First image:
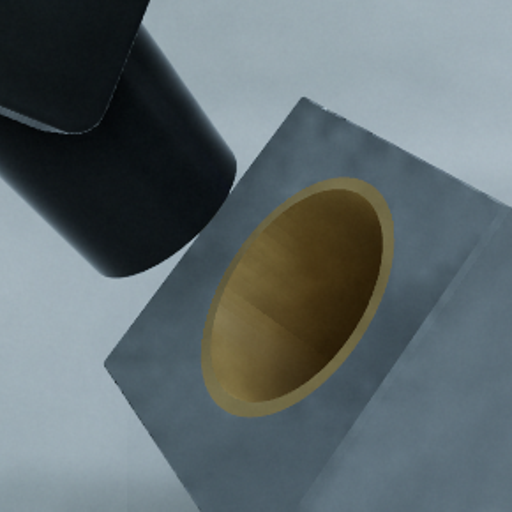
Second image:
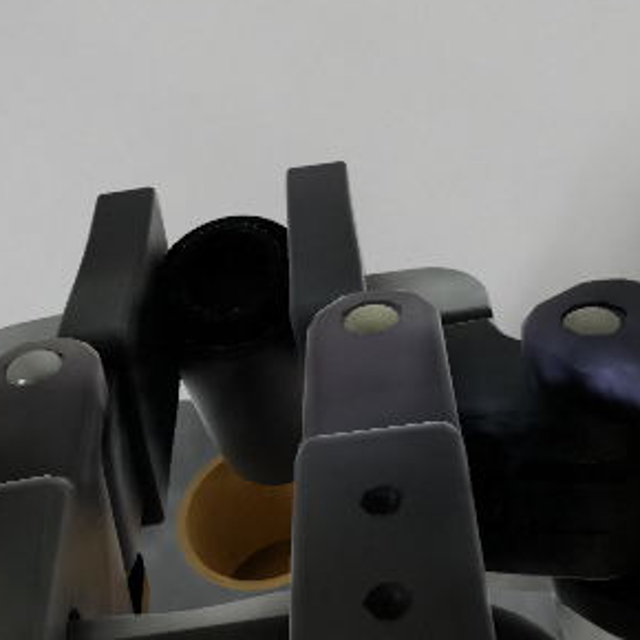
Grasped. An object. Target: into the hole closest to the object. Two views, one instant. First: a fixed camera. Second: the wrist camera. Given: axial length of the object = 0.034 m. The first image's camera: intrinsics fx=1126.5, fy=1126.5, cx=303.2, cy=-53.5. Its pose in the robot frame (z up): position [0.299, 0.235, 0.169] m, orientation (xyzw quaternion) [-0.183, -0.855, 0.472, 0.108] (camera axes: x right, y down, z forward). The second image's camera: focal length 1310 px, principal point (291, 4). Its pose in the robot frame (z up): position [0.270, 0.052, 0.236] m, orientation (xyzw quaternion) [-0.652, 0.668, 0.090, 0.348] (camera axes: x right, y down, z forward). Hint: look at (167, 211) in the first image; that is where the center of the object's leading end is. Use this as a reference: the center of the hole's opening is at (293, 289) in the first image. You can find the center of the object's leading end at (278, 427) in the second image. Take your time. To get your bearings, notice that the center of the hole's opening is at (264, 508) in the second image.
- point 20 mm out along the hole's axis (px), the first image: (147, 181)
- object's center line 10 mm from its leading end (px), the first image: (103, 138)
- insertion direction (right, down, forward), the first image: [0.66, 0.62, 0.43]
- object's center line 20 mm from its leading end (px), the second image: (249, 338)
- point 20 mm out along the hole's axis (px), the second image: (234, 403)
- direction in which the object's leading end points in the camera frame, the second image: [0.17, 0.75, 0.64]
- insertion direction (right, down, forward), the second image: [0.18, 0.86, 0.48]
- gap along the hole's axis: 14.1 mm
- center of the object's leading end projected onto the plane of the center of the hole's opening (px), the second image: (297, 500)
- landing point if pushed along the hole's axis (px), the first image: (266, 283)
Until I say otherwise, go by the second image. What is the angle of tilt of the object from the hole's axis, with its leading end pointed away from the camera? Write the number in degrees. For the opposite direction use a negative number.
11
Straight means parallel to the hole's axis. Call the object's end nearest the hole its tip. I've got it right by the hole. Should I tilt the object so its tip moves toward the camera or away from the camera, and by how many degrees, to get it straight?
Tip toward the camera, 11°
